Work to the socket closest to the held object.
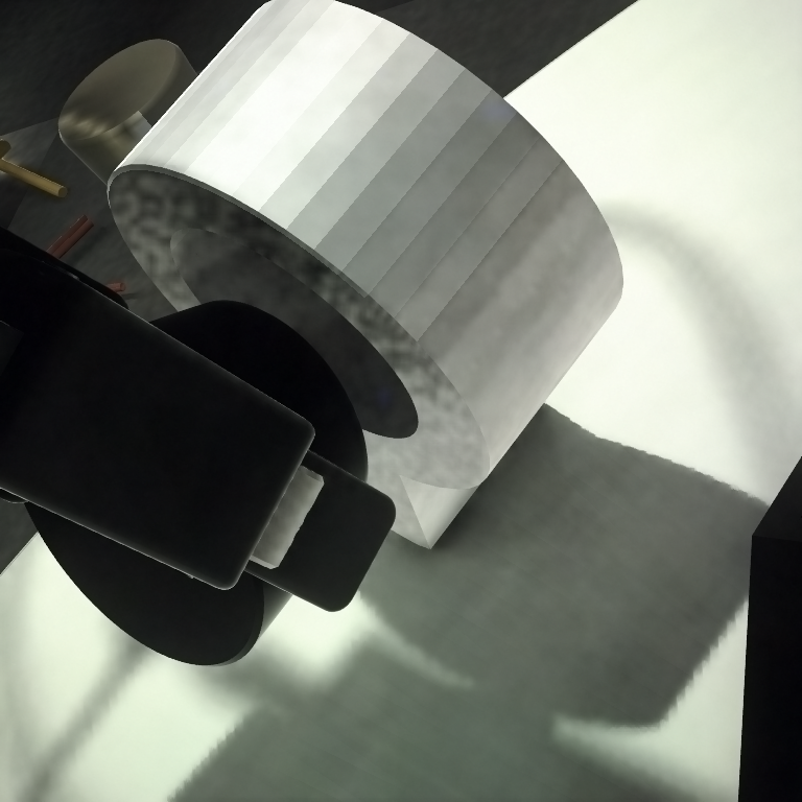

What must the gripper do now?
Tilt the held object's rear end 12.1° right and 20.3° farther from the camera, pivoting on its leading end. Move the held object 6.0 mm left and 0.9 mm closer to the camera. Then push it straight in.
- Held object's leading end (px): (272, 411)
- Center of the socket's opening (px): (292, 336)
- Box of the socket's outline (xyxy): [170, 228, 418, 437]
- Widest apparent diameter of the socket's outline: 312 px
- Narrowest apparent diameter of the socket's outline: 89 px
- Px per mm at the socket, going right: 5.4
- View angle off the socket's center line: 73.3°
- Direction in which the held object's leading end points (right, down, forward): [0.63, -0.49, 0.61]
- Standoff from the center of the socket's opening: 13.3 mm
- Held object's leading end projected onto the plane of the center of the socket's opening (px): (316, 357)
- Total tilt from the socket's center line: 23.5°
